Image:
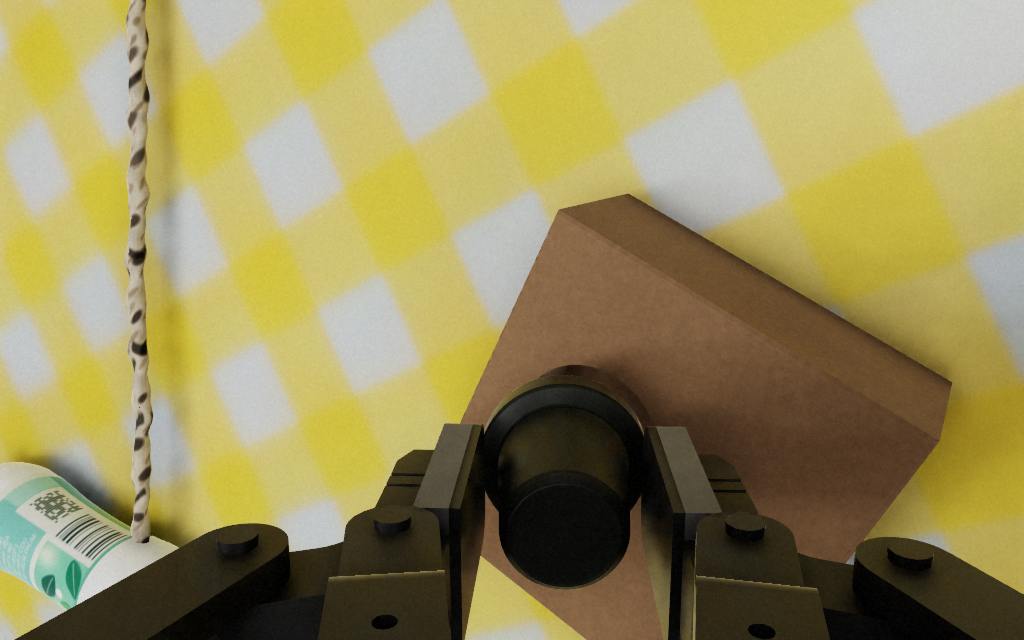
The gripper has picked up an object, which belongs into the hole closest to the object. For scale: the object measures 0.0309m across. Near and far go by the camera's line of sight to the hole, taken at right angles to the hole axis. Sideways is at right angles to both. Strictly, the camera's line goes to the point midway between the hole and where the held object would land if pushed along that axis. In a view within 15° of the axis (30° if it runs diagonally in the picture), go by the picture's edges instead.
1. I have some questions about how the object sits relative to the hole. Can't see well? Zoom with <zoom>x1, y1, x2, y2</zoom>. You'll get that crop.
<zoom>330, 230, 740, 640</zoom>
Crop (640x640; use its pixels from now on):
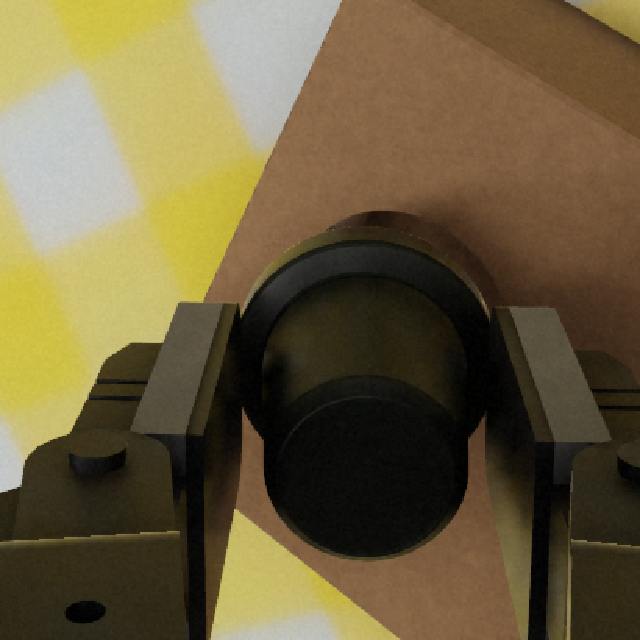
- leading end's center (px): (364, 344)
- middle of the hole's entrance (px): (396, 324)
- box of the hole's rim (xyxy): [292, 211, 509, 436]
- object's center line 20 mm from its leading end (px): (365, 417)
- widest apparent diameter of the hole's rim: 239 px
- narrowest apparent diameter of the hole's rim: 201 px
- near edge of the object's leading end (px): (455, 257)
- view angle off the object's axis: 23°
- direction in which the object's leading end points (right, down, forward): [0.05, -0.25, 0.97]
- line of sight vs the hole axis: 32°
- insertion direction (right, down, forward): [0.49, -0.21, 0.85]
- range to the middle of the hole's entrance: 18.7 cm
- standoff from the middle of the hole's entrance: 1.88 cm
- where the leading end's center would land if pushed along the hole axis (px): (425, 297)
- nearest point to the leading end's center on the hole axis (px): (333, 373)
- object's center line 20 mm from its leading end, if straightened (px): (284, 405)

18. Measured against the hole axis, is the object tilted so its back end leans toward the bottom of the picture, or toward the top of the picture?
down

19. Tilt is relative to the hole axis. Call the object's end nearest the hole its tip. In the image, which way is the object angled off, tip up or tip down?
Tip up

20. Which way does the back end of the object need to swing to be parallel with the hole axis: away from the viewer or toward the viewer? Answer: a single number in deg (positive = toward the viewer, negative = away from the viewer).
-19

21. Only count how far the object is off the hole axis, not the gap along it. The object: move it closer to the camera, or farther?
Farther
